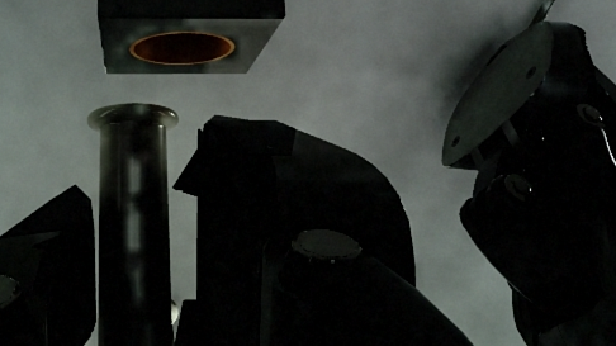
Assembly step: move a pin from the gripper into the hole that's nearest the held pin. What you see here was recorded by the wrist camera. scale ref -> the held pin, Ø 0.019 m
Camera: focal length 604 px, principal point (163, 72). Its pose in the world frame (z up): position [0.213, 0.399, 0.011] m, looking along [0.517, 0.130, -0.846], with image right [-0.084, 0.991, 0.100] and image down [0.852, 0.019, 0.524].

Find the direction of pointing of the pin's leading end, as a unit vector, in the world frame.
[-0.63, 0.00, -0.78]
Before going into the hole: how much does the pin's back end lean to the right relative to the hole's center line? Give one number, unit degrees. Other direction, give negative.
+1
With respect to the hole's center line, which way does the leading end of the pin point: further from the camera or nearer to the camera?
further
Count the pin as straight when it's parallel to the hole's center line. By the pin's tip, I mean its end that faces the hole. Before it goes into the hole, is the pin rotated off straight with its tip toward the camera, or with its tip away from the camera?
It's rotated with its tip away from the camera.
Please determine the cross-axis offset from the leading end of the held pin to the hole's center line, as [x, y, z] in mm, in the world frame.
[2.0, 11.2, -1.9]
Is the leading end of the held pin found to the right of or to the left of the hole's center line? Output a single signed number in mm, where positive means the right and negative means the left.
-11
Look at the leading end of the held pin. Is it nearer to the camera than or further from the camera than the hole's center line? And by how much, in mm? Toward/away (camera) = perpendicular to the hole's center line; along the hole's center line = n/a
nearer, 4 mm
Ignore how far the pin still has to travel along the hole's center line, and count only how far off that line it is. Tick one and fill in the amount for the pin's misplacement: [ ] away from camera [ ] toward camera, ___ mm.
Toward camera, 4 mm
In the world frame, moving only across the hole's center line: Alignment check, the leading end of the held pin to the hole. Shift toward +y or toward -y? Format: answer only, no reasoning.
+y
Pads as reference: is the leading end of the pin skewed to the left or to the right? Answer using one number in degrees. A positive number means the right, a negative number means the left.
0
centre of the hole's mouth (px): (182, 49)
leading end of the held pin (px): (133, 114)
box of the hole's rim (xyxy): [133, 33, 230, 63]
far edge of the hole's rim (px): (180, 63)
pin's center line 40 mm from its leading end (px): (135, 322)
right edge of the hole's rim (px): (230, 48)
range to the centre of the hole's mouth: 13.4 cm
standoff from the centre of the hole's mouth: 15 mm
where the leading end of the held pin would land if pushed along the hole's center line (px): (132, 44)
